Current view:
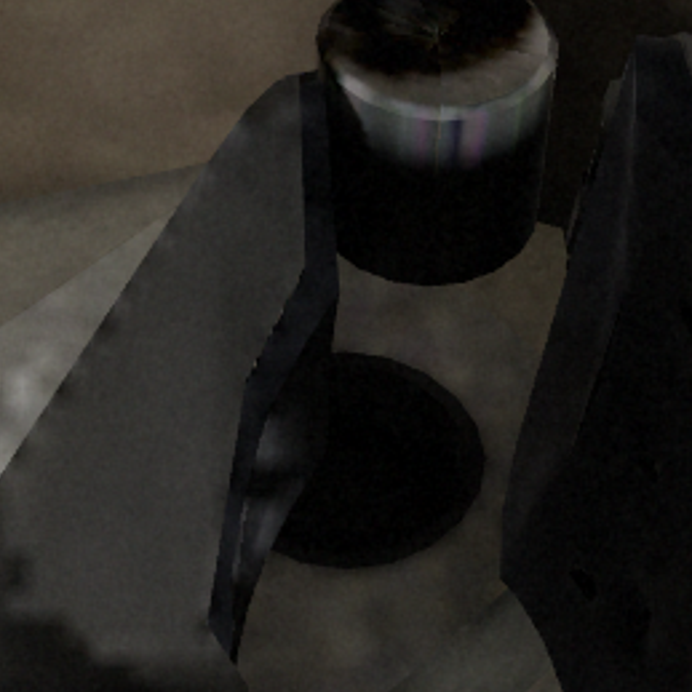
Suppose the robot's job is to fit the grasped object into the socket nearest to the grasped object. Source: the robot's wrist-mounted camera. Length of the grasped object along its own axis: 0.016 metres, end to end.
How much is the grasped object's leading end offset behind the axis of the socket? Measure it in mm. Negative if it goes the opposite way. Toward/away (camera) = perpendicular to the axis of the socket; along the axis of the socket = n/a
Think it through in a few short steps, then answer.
Leading end at (424, 212), socket at (344, 455)
Gap along the axis ≈ 33.8 mm
Pushed straight in, it lands at (392, 495)
Its miss has a component of 35.7 px toward the viewer
Scale that way ≈ 11.14 px/mm
Offset = 35.7 / 11.14 = 3.2 mm
Answer: -3.2

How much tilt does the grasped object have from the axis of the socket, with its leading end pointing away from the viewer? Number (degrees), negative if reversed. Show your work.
If it were straight, the grasped object would be seen about 40° from end-on
It's seen about 42° from end-on
Its back end leans 42 - 40 = 2° away from the viewer, so its leading end points toward the viewer
Answer: -2

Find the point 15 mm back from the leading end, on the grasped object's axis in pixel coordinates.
(440, 46)

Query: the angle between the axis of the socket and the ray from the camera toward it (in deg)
34°

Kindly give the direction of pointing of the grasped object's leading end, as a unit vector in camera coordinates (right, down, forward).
[-0.09, 0.69, 0.72]
